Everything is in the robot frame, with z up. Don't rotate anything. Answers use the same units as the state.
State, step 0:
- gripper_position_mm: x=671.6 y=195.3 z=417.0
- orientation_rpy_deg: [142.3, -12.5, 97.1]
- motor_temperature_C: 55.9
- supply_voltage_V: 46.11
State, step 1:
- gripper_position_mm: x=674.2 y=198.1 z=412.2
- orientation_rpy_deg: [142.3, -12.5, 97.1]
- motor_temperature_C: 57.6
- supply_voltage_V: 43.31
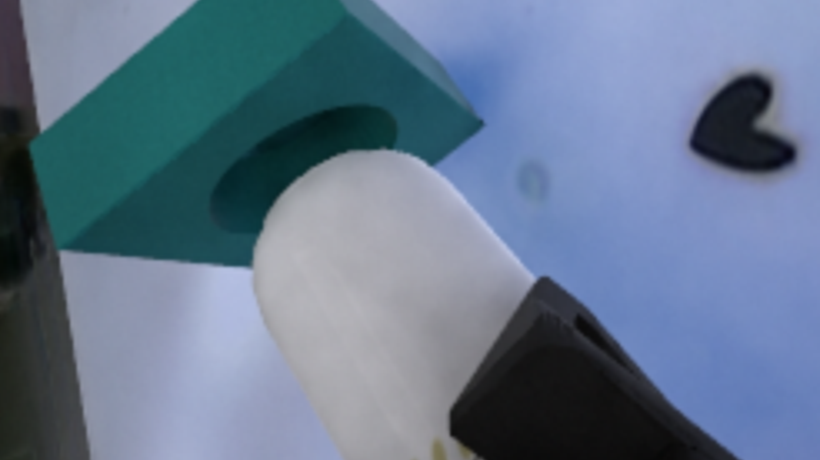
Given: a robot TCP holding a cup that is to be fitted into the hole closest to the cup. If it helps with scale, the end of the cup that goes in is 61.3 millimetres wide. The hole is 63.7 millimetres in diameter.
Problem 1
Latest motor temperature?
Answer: 57.6 C
